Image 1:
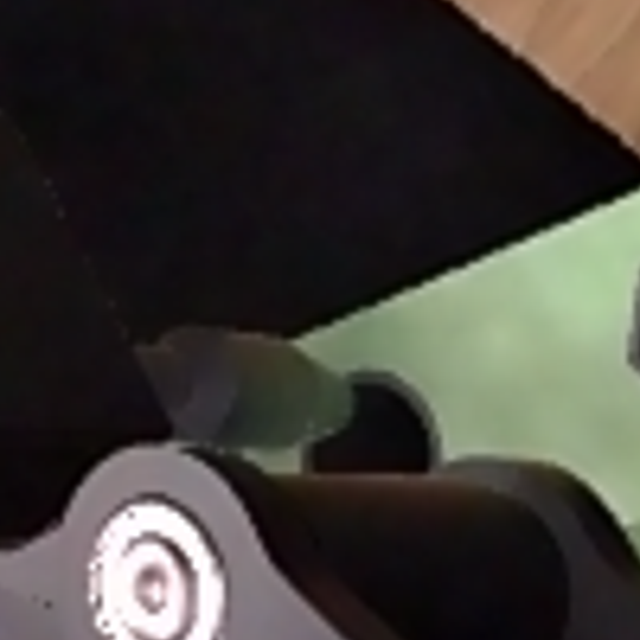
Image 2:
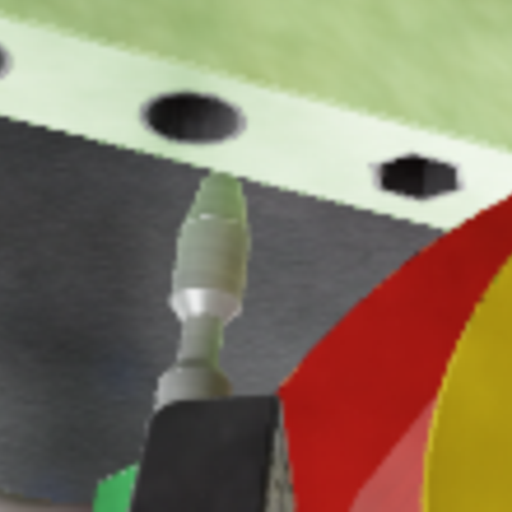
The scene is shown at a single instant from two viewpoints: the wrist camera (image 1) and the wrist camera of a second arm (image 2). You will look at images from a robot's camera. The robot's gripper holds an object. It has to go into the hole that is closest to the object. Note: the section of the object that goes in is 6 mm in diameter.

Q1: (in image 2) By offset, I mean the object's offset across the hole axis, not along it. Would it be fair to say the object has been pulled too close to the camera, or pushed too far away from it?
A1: pulled
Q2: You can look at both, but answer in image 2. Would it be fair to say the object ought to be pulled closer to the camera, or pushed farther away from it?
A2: pushed
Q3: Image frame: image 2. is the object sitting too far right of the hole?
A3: yes
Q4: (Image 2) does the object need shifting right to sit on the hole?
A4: no
